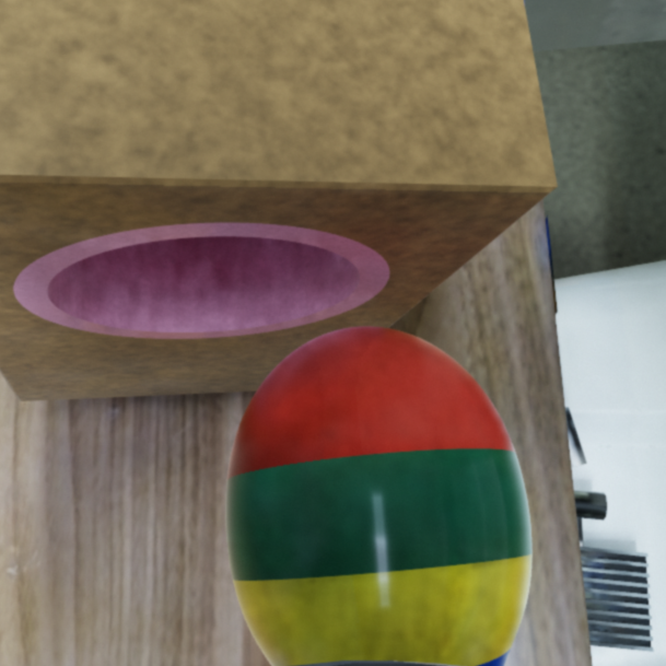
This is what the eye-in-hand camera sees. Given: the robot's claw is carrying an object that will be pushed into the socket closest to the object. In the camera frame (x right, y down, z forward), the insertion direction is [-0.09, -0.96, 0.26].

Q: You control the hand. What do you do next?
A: Move the object 28 mm to the left. Then guide it straight in.
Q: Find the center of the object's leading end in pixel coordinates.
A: (353, 329)
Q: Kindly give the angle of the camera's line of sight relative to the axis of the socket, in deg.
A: 72°
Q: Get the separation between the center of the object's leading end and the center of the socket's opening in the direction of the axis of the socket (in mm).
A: 10 mm
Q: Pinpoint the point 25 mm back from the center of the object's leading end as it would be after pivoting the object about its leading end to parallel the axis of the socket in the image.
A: (366, 455)
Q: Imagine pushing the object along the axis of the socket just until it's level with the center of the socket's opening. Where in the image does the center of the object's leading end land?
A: (348, 284)
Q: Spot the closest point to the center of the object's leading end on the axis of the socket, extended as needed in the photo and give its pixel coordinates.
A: (210, 339)
